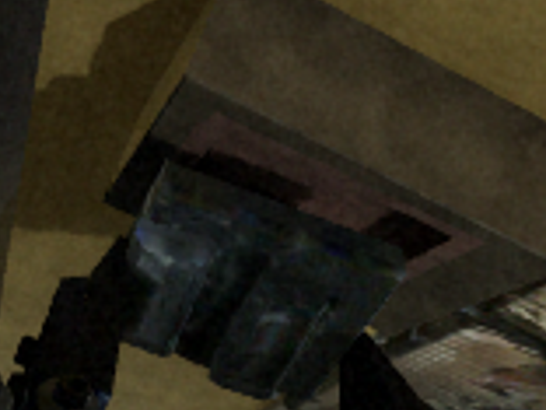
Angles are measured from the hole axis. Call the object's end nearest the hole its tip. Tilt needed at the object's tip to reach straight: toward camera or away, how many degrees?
Toward, 30°
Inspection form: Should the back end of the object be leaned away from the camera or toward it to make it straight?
The back end should be leaned 30° away from the camera.
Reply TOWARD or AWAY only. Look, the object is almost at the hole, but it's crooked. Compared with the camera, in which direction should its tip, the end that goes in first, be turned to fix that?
TOWARD
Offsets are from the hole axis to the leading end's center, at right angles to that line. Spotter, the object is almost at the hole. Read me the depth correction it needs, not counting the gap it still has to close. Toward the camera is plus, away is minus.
-6 mm
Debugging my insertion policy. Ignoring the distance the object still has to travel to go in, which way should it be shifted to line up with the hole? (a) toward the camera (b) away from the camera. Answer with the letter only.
b
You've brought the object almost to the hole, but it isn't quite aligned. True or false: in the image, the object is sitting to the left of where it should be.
True
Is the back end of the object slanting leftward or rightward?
It slants rightward.
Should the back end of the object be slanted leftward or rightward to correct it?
It should be slanted leftward.
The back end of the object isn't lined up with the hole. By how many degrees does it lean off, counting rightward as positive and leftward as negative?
+11°
